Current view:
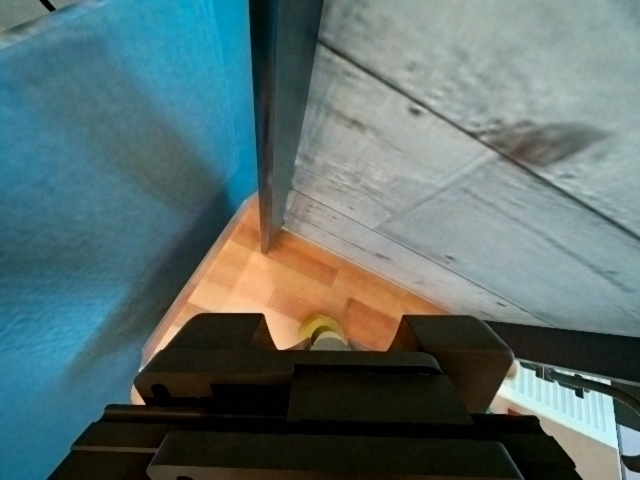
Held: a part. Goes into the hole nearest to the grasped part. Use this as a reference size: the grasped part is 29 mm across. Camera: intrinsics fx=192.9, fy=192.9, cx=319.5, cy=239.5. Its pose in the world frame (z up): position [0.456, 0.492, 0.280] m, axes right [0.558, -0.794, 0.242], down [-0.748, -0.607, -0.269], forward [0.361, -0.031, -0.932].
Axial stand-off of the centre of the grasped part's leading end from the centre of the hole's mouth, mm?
Unclear at this size: about 19 to 46 mm. A closer look would help.

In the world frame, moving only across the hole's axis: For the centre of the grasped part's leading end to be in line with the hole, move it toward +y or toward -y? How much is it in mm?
-y, 2.5 mm

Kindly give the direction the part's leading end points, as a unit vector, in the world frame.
[0.06, -0.30, -0.95]
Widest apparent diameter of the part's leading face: 33 px
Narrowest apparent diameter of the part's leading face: 29 px

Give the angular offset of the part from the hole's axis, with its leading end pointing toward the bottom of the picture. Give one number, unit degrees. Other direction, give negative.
7.1

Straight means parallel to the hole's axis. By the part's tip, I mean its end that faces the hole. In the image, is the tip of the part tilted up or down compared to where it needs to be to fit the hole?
down
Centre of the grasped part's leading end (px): [329, 347]

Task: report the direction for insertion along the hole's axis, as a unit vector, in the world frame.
[0.00, 0.00, -1.00]
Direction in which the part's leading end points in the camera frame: [0.04, 0.39, 0.92]
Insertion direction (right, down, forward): [-0.24, 0.27, 0.93]
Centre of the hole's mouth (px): [324, 340]
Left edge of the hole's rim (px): [310, 341]
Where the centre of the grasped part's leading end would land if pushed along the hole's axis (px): [321, 340]

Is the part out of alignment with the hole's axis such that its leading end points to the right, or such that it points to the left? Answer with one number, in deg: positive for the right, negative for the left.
15.9
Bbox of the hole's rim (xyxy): [310, 325, 337, 356]

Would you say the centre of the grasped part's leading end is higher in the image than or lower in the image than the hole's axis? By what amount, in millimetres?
Lower, 0.1 mm
